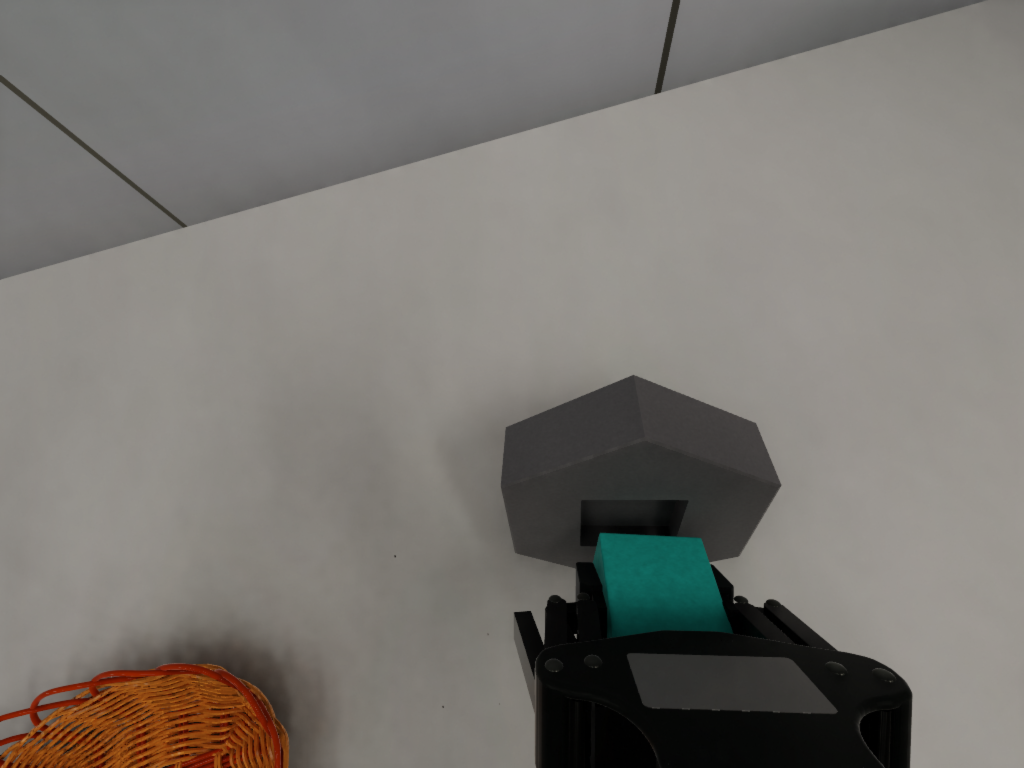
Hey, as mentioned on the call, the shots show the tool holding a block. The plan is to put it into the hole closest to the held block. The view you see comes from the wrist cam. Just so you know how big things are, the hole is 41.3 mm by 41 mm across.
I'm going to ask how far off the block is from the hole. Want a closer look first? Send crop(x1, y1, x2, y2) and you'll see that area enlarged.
crop(500, 430, 740, 670)
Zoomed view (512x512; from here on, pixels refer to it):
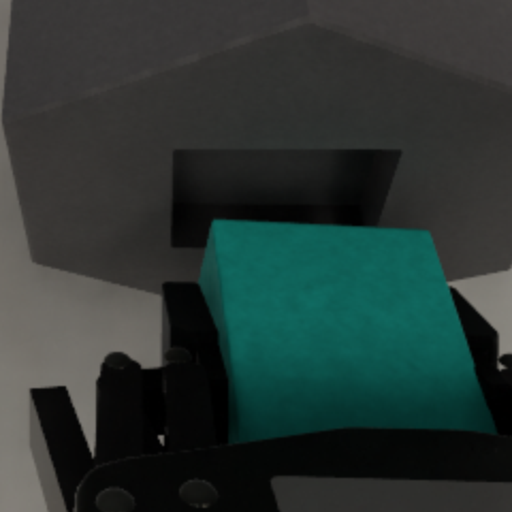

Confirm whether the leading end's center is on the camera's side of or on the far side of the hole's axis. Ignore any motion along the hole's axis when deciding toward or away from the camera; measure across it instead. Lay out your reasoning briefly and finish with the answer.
Leading end at (300,283), hole at (276,203)
Gap along the axis ≈ 12.3 mm
Pushed straight in, it lands at (291,223)
Its miss has a component of 21.7 px away from the camera
Scale that way ≈ 2.35 px/mm
Offset = 21.7 / 2.35 = 9.2 mm
Answer: far side

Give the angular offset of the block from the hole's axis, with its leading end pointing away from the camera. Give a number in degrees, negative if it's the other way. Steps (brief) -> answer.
If it were straight, the block would be seen about 67° from end-on
It's seen about 59° from end-on
Its back end leans 67 - 59 = 8° towards the camera, so its leading end points away from the camera
Answer: 8

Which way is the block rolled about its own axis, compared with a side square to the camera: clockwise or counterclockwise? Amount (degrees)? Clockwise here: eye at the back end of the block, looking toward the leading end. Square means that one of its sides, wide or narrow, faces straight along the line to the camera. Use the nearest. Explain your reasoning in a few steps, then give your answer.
Across its leading end, its midline runs from (197,278) to (402,288)
Square to the camera, that would run from (198,294) to (405,271)
So it's rolled about 17° clockwise
Answer: clockwise, 17°

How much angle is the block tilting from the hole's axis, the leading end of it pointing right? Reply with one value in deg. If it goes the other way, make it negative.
-3

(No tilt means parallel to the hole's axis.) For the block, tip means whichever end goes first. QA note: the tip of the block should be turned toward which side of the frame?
Right

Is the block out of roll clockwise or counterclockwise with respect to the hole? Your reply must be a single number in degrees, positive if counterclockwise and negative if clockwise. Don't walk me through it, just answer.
-6

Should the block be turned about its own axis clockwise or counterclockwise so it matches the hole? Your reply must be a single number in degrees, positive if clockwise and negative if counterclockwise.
-6
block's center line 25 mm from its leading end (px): (326,413)
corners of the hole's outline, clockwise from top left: (172,149), (403,149), (368,250), (171,248)
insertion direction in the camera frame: [0.06, -0.71, 0.70]
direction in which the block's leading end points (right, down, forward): [0.04, -0.60, 0.80]
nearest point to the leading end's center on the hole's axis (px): (284,263)
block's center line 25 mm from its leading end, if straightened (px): (319,422)
